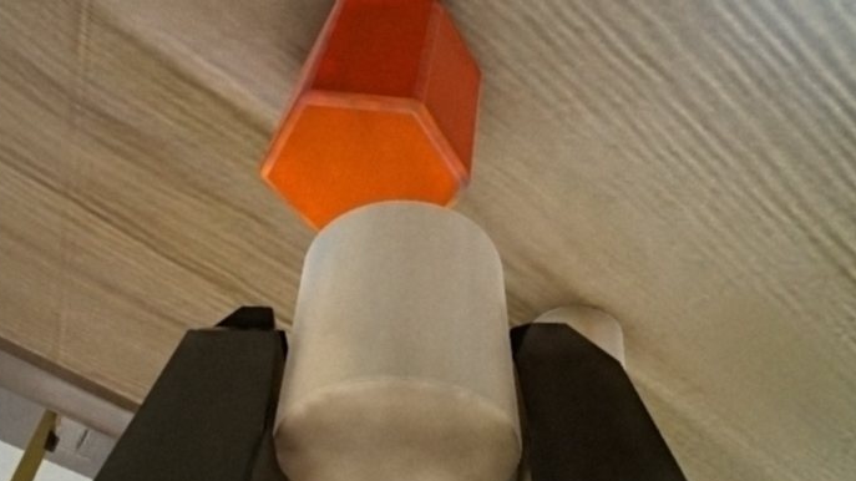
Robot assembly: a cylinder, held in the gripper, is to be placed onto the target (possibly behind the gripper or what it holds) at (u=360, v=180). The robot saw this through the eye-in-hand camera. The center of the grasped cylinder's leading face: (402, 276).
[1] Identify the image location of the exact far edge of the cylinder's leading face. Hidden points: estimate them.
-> (385, 340)
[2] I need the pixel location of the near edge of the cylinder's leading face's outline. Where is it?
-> (422, 199)
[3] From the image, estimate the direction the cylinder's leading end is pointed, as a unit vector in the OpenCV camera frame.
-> [0.04, -0.69, 0.73]
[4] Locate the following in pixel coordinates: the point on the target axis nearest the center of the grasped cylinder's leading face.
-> (322, 324)
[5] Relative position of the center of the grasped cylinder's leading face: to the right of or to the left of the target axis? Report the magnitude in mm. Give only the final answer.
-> 10 mm right
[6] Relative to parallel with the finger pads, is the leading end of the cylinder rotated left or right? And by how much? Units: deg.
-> 1° left
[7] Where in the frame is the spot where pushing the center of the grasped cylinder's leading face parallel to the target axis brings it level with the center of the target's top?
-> (428, 128)
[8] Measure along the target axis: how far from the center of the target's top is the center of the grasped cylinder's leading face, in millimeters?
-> 36 mm
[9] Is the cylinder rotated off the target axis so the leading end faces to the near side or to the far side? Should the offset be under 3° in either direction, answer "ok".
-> Far side
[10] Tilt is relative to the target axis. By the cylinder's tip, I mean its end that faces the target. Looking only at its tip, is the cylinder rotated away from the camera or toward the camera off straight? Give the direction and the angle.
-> Away from the camera, 6°
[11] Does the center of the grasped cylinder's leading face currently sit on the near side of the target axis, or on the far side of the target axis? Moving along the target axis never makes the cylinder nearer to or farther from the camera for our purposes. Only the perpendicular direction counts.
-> Near side
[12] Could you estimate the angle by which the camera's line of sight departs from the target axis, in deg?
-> 42
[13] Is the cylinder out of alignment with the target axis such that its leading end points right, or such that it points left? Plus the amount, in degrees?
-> 6° left
